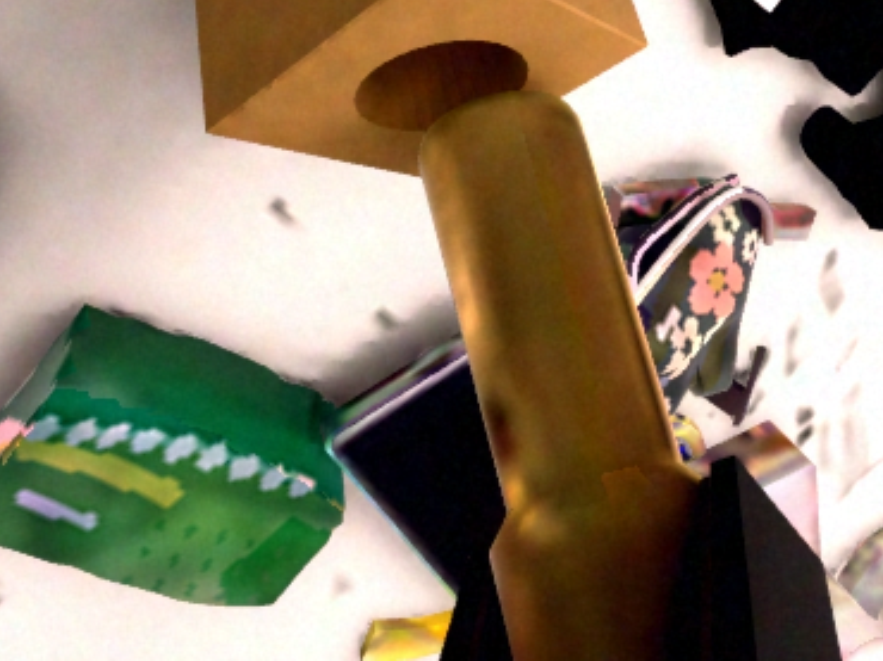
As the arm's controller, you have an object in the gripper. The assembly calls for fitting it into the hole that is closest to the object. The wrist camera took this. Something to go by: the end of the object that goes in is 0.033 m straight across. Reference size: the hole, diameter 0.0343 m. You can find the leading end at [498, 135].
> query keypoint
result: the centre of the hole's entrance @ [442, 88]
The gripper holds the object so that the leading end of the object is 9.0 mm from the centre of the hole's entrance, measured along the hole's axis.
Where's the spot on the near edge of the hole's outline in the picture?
[430, 44]
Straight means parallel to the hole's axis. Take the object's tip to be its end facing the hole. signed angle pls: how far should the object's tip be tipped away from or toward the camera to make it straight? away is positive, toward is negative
-5°
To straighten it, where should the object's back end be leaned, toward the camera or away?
It should be leaned away from the camera.
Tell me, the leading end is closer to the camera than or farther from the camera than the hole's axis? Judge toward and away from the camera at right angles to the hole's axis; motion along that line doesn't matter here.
farther
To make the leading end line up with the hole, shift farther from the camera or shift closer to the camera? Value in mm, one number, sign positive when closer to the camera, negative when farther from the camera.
7.6
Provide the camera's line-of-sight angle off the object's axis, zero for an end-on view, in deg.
61°
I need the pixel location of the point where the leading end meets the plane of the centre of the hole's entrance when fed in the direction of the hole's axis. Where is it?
[488, 96]
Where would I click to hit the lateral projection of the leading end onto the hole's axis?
[452, 129]
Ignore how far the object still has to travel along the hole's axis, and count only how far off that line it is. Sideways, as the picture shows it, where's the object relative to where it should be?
Too far right
